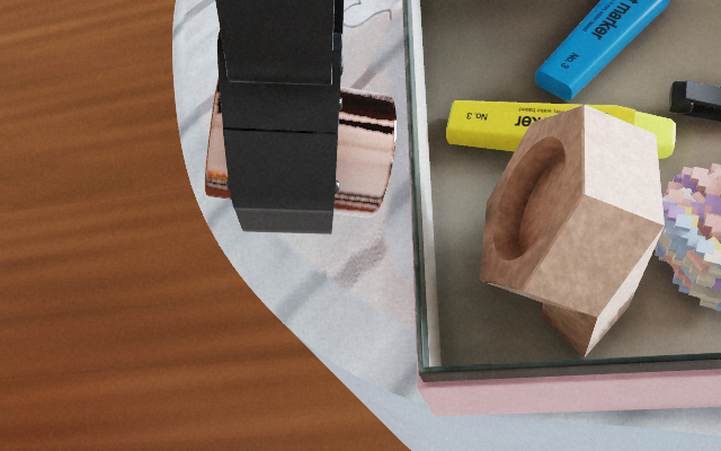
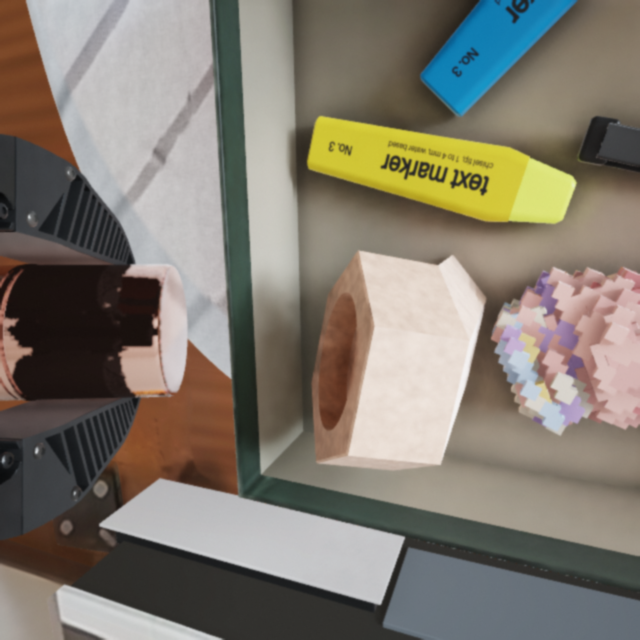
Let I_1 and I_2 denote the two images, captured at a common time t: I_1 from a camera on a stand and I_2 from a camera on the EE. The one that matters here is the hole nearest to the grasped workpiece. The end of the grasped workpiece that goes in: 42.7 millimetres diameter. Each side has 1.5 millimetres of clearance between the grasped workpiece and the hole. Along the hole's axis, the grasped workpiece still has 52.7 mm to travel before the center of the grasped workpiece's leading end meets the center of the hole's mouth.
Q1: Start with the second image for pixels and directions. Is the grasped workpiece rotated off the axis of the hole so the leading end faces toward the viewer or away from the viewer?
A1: toward

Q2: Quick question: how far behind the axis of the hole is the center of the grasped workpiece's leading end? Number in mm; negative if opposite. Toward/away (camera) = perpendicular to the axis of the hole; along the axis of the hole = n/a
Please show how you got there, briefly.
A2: The second image: leading end at [175, 330], hole at [335, 360]
The first image: leading end at [380, 157], hole at [526, 198]
Let g be the gap along the axis, d the offset away from the second image's camera, and s the offset downward in the second image
s ≈ -2.5 mm
In the second image it looks 53.0 mm out along the axis: 0.97 g + 0.24 d = 53.0
In the first image it looks 4.8 mm across the axis (down is positive): 0.81 d + 0.58 s = 4.8
Solving: g = 52.7 mm, d = 7.7 mm
So: 7.7

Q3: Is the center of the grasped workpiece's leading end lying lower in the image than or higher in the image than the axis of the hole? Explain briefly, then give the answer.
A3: Leading end at [175, 330], hole at [335, 360]
Gap along the axis ≈ 52.7 mm
Pushed straight in, it lands at [331, 352]
Its miss has a component of 7.4 px toward the top of the picture
Scale that way ≈ 2.95 px/mm
Offset = 7.4 / 2.95 = 2.5 mm
So: higher

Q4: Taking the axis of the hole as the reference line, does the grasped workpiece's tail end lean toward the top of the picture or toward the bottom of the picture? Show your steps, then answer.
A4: Leading end at [175, 330]
50 mm back along its center line: [16, 332]
If it were straight, that would be at [8, 306]
The difference has a component of 24.9 px toward the bottom of the picture
At about 3.21 px/mm, that's 24.9 / 3.21 = 7.8 mm
Its tail end leans asin(7.8 / 50) = 9° that way, so its leading end points toward the top of the picture
So: down
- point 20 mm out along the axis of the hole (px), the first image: [475, 178]
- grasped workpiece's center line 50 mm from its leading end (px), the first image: [234, 134]
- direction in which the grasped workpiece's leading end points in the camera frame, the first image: [0.97, 0.13, 0.20]
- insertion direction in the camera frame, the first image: [0.93, 0.33, 0.18]
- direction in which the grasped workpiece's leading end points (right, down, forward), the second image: [1.00, -0.01, 0.07]
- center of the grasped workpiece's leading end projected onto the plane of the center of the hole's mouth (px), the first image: [514, 208]
